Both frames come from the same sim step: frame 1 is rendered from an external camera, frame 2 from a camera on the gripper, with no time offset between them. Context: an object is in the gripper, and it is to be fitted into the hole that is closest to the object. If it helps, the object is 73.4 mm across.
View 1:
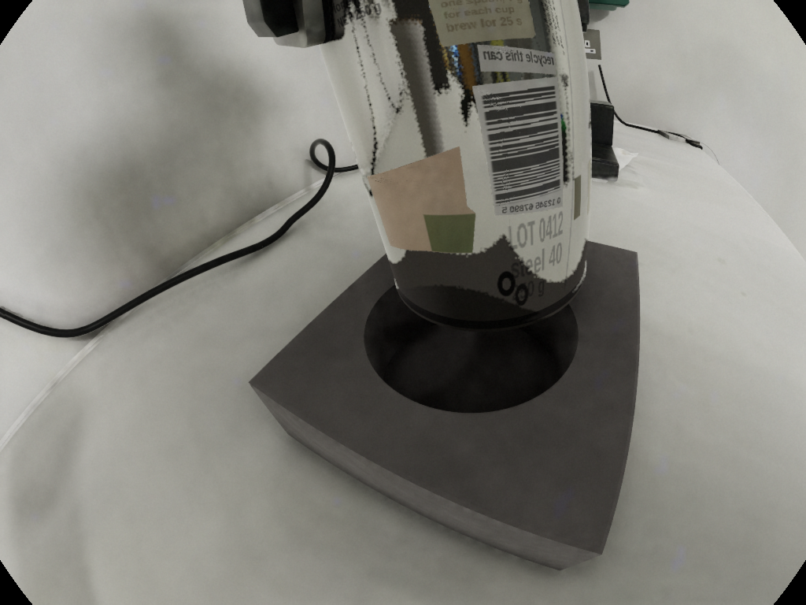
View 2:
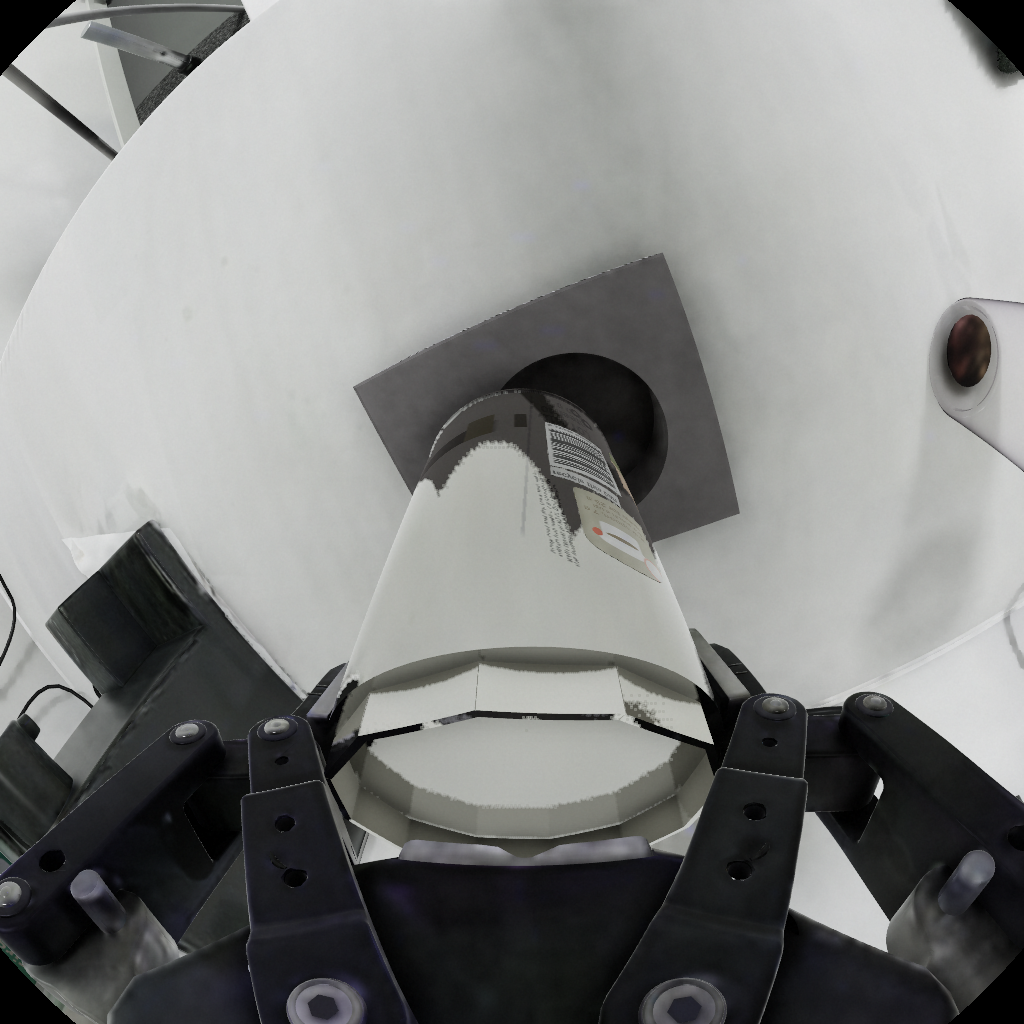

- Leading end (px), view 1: (489,260)
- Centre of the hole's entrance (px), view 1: (471,319)
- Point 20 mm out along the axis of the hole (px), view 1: (469,270)
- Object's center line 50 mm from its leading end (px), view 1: (471,129)
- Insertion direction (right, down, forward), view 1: [0.14, 0.77, 0.62]
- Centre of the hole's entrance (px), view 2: (576,445)
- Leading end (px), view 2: (520,479)
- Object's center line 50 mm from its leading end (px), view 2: (522,552)
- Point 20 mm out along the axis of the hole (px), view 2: (577,464)
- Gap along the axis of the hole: 8.9 mm
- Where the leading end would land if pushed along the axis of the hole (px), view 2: (522,470)
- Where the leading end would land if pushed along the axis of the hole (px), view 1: (489,279)

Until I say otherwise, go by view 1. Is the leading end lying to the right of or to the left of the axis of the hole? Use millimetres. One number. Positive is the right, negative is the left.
6.6

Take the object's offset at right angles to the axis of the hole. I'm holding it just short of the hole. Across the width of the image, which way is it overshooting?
To the right.

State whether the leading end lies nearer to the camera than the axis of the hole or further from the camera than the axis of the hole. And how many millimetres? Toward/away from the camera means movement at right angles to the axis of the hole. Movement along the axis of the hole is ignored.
Further, 23.5 mm

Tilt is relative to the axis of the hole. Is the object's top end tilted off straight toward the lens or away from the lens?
Toward the lens, 3 degrees.

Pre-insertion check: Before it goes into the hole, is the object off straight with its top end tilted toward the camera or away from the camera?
Its top end is tilted 3° toward the camera.

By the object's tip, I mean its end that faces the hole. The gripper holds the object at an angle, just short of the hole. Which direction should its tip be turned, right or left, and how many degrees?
Left, 5 degrees

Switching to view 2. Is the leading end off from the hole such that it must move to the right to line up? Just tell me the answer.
Yes

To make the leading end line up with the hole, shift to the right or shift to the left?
Right
